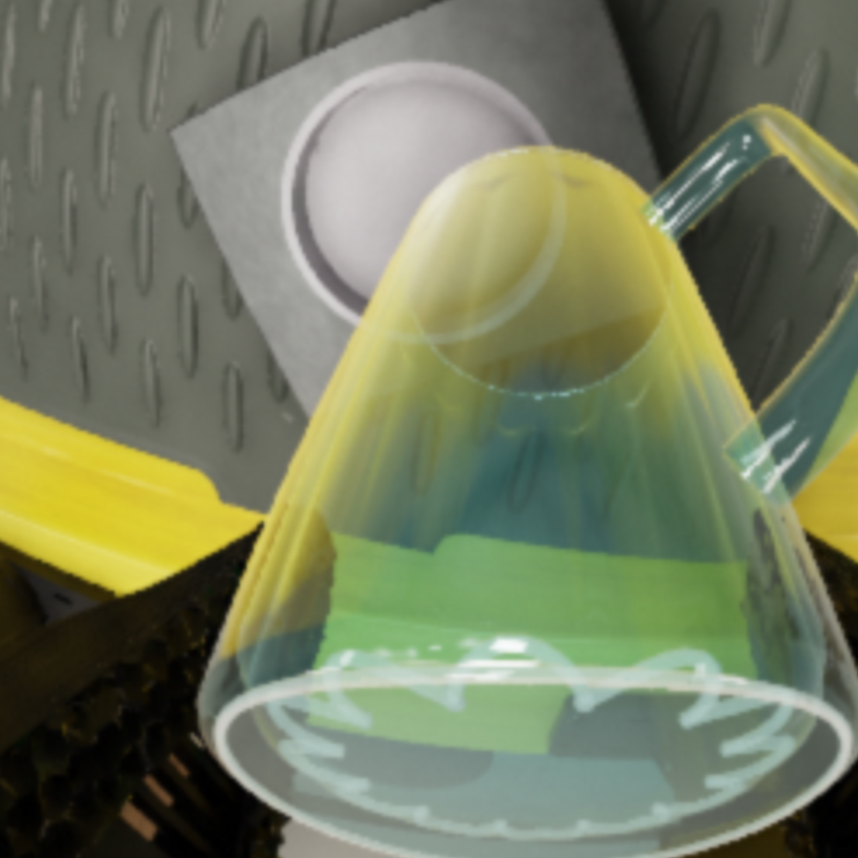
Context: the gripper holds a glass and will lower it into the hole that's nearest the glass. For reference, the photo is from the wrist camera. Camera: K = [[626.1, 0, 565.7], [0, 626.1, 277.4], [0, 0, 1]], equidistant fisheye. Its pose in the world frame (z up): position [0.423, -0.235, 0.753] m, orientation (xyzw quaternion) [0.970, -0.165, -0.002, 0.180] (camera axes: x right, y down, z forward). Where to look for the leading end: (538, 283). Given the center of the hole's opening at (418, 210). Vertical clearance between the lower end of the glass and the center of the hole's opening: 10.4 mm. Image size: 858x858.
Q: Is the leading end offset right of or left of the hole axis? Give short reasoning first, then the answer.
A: Leading end at (538, 283), hole at (418, 210)
Gap along the axis ≈ 10.4 mm
Pushed straight in, it lands at (538, 270)
Its miss has a component of 131.2 px right
Scale that way ≈ 3.51 px/mm
Offset = 131.2 / 3.51 = 37.4 mm
So: right
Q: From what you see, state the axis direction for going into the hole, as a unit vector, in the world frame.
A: [0.00, 0.00, -1.00]
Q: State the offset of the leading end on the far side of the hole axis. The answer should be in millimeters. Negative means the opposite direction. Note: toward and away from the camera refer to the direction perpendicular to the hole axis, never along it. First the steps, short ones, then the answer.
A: Leading end at (538, 283), hole at (418, 210)
Gap along the axis ≈ 10.4 mm
Pushed straight in, it lands at (538, 270)
Its miss has a component of 27.0 px away from the camera
Scale that way ≈ 3.35 px/mm
Offset = 27.0 / 3.35 = 8.1 mm
So: 8.1
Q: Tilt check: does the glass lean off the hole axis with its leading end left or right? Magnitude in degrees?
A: 0 degrees
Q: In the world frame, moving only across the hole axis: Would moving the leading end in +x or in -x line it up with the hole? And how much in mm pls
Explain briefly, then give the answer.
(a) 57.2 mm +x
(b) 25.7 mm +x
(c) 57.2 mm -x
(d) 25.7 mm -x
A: Move right ≈ -37.4 mm, along [0.81, -0.58, 0.00]
Move away from the camera ≈ -8.0 mm, along [-0.58, -0.81, 0.00]
x: -37.4 × 0.81 + -8.0 × -0.58 = -25.7 mm
So: d
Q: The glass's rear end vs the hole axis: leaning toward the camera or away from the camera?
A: away
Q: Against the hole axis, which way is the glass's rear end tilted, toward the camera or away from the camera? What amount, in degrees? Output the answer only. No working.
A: away, 4 degrees
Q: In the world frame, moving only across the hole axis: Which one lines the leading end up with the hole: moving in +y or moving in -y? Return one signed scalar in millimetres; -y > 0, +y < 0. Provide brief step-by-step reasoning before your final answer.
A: Move right ≈ -37.4 mm, along [0.81, -0.58, 0.00]
Move away from the camera ≈ -8.0 mm, along [-0.58, -0.81, 0.00]
y: -37.4 × -0.58 + -8.0 × -0.81 = 28.2 mm
So: -28.2
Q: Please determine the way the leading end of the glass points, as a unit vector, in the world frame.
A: [0.04, 0.06, -1.00]
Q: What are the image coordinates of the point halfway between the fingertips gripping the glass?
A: (535, 548)
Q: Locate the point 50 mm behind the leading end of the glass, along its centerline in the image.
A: (536, 386)
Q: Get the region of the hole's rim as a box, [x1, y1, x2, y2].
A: [292, 74, 554, 334]
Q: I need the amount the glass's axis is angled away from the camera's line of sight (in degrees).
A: 25 degrees
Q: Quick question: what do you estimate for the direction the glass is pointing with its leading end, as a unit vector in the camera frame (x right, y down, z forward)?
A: [-0.03, -0.41, 0.91]
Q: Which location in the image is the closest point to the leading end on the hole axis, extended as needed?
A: (411, 220)
